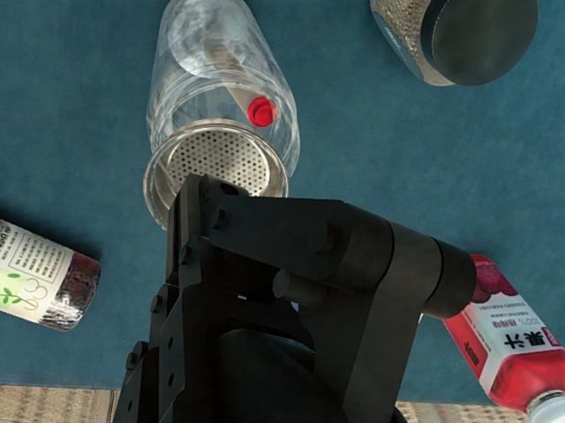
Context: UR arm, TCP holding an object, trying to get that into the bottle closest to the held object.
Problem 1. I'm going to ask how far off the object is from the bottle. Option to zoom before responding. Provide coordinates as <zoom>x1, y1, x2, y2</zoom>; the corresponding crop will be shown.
<zoom>30, 0, 360, 330</zoom>
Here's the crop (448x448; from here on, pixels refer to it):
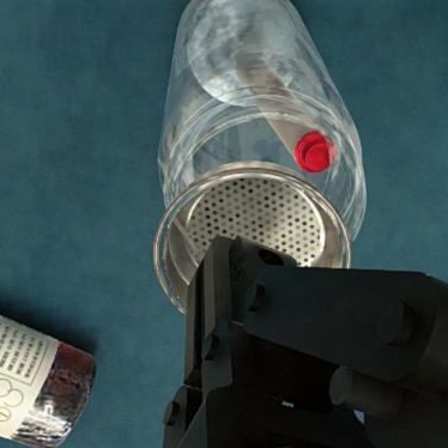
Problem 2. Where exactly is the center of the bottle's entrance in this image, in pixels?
x=268, y=207
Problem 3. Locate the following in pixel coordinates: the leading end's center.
x=254, y=236
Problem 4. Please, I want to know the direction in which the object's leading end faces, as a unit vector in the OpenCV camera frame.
[-0.10, -0.52, 0.85]
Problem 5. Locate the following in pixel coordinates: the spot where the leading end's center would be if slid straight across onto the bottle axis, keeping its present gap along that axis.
x=273, y=232
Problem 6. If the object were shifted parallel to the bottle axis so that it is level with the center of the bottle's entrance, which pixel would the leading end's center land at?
x=251, y=210
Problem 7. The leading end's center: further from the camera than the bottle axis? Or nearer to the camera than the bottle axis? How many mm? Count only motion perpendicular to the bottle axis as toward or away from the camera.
0.5 mm further
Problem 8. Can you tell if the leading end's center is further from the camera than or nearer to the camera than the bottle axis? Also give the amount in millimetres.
0.5 mm further
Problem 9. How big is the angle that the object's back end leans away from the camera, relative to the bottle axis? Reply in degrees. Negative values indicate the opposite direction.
-2
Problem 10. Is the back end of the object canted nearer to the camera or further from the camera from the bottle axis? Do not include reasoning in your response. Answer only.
Nearer
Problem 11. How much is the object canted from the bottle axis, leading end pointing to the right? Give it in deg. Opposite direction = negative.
3
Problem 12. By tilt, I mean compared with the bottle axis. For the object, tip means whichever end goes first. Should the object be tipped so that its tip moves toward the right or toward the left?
Its tip should move toward the left.
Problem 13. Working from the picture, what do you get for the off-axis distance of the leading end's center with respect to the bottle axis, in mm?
5.2
